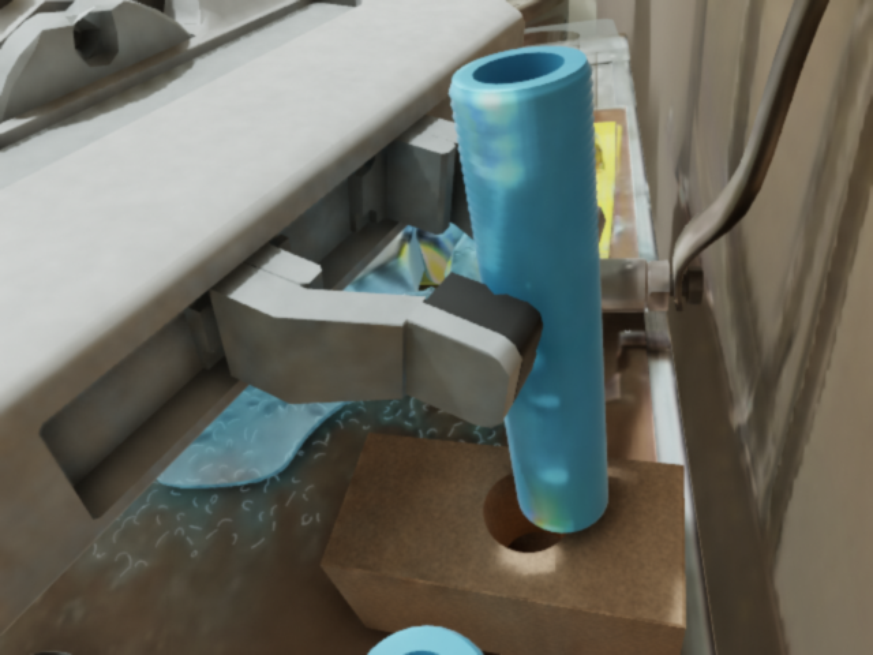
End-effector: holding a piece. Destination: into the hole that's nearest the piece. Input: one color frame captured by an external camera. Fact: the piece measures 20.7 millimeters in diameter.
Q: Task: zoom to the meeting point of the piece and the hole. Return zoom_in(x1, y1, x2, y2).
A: zoom_in(380, 265, 770, 655)
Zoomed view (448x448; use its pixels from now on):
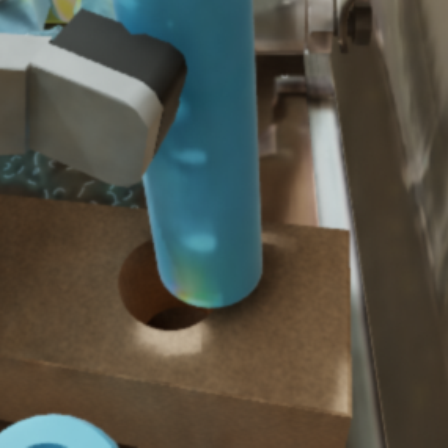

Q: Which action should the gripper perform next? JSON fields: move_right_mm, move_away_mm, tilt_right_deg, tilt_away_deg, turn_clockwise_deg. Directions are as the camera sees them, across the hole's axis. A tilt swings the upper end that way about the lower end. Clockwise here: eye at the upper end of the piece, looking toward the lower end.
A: {"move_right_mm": -8.5, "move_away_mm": -0.6, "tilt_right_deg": 0, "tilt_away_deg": -8, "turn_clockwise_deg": 0}

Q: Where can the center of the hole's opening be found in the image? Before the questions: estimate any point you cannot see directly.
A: (169, 281)

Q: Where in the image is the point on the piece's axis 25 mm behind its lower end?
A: (200, 179)

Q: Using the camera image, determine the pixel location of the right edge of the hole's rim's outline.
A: (221, 275)

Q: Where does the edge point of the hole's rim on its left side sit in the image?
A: (118, 286)

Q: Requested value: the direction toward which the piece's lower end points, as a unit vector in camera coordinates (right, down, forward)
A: [0.18, 0.78, 0.60]

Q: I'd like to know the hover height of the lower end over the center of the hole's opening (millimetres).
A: 3.8

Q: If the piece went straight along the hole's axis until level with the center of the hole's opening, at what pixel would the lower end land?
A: (210, 274)
